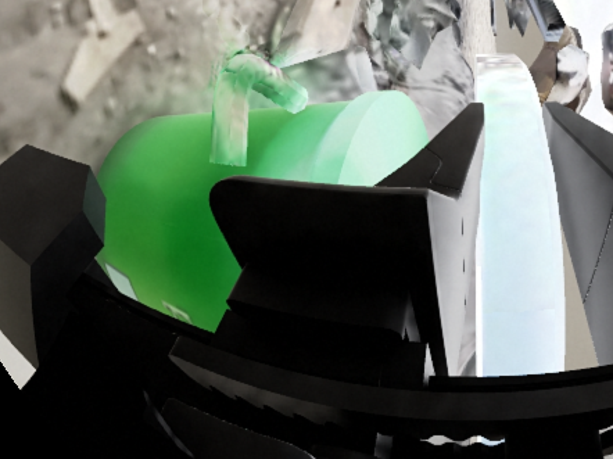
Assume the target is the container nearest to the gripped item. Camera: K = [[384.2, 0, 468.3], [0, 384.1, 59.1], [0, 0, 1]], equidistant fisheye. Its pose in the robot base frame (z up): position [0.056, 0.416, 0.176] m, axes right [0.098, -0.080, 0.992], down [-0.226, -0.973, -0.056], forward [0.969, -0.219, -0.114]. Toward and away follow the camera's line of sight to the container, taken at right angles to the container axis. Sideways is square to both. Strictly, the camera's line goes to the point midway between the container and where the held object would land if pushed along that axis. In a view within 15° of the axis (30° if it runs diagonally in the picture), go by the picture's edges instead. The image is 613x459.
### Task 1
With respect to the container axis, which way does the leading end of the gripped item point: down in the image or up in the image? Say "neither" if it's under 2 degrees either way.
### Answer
neither
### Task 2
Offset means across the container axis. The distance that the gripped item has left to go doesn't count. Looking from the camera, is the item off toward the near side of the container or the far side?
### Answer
Near side
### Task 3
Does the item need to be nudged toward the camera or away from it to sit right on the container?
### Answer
Away from it
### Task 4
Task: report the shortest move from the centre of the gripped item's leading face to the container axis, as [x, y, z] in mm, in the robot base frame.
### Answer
[22.7, -11.6, 0.0]
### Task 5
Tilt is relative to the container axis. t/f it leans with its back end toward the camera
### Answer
false
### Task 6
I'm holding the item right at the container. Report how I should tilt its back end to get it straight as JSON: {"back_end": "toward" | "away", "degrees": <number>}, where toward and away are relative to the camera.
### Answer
{"back_end": "toward", "degrees": 7}
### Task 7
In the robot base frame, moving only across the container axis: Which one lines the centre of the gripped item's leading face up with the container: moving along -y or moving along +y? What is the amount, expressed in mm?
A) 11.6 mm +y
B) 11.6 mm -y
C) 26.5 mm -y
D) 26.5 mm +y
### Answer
B
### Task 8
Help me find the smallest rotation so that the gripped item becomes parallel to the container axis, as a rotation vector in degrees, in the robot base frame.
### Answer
[-4, -5, 0]
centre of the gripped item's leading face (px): (477, 276)
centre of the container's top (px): (406, 260)
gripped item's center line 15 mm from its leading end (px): (508, 276)
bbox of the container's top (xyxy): [325, 91, 440, 427]
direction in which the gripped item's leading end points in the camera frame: [-1.00, 0.01, 0.01]
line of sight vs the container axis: 74 degrees
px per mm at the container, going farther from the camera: 0.5
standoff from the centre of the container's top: 43.1 mm
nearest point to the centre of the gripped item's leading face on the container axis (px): (482, 263)
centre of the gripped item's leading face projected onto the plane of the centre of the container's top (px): (392, 273)
